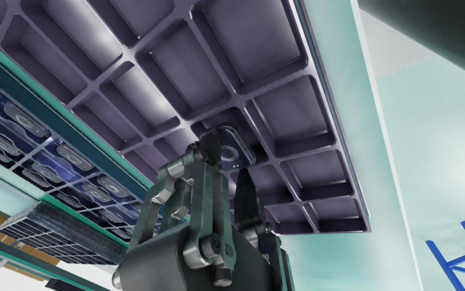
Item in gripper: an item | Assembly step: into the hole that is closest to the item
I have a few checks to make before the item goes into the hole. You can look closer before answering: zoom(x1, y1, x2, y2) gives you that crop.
zoom(170, 70, 310, 210)
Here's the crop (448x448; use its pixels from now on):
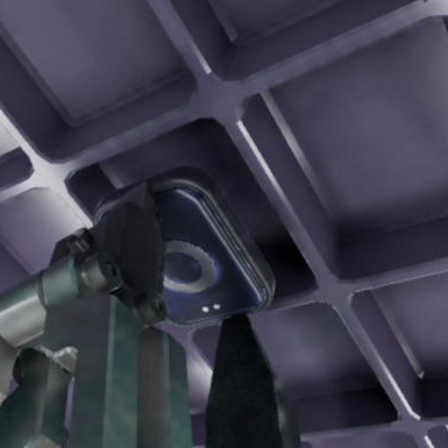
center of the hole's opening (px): (192, 234)
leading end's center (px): (188, 244)
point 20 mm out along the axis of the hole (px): (175, 280)

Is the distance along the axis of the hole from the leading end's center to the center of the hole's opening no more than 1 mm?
no
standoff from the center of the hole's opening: 7.1 mm
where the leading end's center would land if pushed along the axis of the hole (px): (194, 228)
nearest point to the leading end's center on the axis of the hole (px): (186, 250)
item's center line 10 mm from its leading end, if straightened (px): (180, 267)

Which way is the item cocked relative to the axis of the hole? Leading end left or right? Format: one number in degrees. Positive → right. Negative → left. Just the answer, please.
-1

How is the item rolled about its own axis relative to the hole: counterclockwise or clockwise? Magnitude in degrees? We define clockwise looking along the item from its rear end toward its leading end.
1° clockwise

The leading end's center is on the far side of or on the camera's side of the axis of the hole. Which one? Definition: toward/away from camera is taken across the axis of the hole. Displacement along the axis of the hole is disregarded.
camera's side

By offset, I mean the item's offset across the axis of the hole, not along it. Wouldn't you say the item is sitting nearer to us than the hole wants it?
Yes

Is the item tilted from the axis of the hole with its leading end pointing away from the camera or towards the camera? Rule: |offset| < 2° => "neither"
neither
